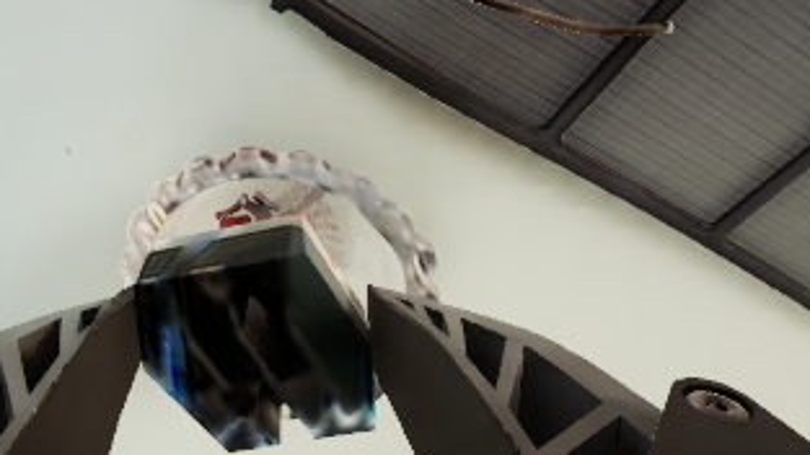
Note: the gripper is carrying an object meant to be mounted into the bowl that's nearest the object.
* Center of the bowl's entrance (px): (272, 304)
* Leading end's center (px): (262, 314)
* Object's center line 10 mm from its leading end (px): (263, 343)
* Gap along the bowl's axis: 20 mm
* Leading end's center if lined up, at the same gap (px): (260, 357)
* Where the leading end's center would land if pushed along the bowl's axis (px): (274, 264)
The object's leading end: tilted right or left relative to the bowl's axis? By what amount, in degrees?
10.0° left
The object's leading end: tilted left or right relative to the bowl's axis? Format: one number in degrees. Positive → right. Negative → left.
-10.0
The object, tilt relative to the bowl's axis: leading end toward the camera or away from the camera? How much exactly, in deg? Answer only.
5.9° away
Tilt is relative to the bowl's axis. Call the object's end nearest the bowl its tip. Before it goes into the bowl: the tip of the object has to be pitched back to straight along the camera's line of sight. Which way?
Toward the lens
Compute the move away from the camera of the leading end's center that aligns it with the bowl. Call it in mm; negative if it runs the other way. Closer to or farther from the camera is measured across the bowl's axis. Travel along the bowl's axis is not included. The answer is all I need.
13
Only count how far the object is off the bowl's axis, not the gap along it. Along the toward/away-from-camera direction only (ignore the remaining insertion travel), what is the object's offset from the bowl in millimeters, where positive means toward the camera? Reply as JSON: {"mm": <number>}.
{"mm": 13}
